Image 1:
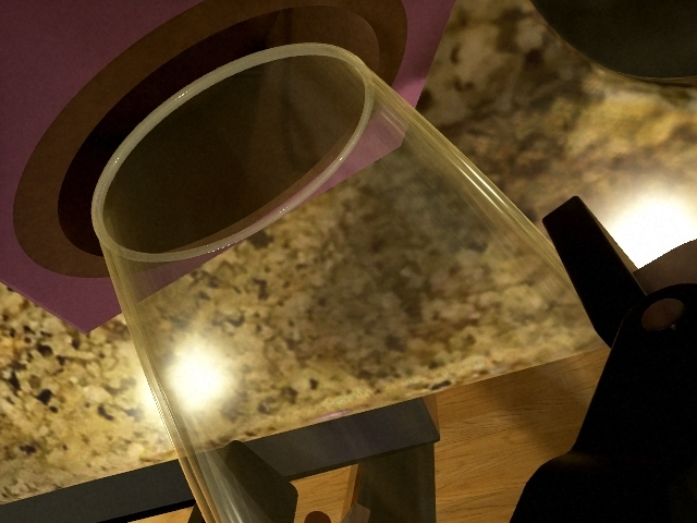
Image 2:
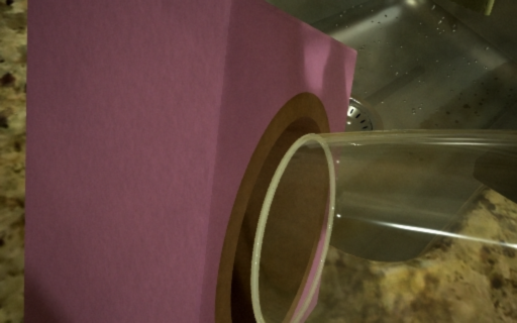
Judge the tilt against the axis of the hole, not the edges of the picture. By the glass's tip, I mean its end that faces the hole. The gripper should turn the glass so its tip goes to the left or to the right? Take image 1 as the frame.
So the tip goes to the left.
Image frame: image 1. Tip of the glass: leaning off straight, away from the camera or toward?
Away
